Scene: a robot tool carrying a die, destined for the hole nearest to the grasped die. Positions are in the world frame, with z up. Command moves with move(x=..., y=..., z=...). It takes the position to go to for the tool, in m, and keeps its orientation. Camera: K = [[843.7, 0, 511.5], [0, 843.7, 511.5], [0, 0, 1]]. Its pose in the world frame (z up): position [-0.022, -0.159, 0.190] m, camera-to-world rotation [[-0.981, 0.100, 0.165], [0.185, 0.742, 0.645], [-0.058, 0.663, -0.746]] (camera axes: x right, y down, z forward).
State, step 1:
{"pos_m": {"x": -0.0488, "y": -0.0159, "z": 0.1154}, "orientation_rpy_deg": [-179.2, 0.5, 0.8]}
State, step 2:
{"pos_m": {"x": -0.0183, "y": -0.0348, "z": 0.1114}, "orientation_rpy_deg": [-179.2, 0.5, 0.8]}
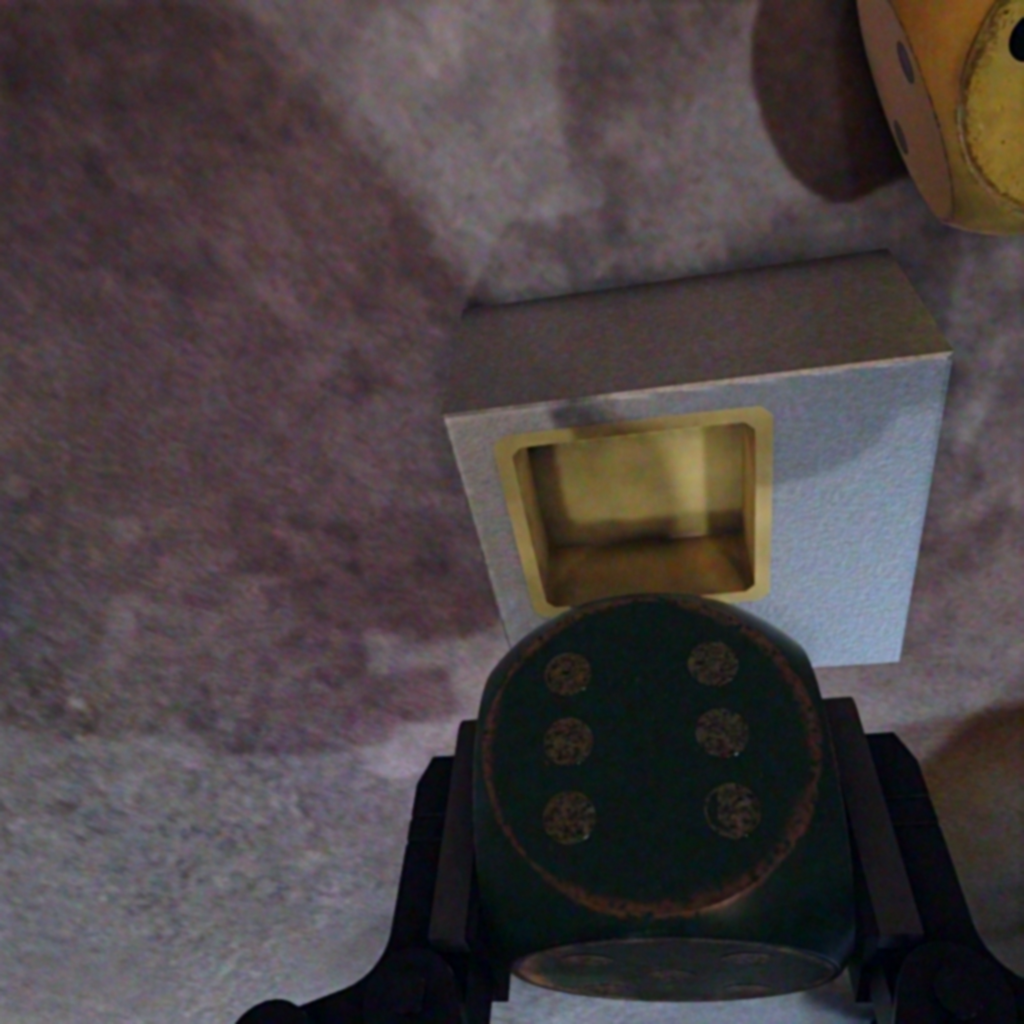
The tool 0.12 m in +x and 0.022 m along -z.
move(x=0.1017, y=-0.0348, z=0.0894)
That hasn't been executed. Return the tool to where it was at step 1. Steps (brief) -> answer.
Now at {"x": -0.0183, "y": -0.0348, "z": 0.1114}
Move by {"x": -0.0305, "y": 0.0189, "z": 0.0040}
x: -0.0183 - 0.0305 = -0.0488
y: -0.0348 + 0.0189 = -0.0159
z: 0.1114 + 0.0040 = 0.1154
Answer: move(x=-0.0488, y=-0.0159, z=0.1154)
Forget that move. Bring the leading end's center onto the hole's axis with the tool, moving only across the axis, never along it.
move(x=-0.0187, y=-0.0239, z=0.1114)
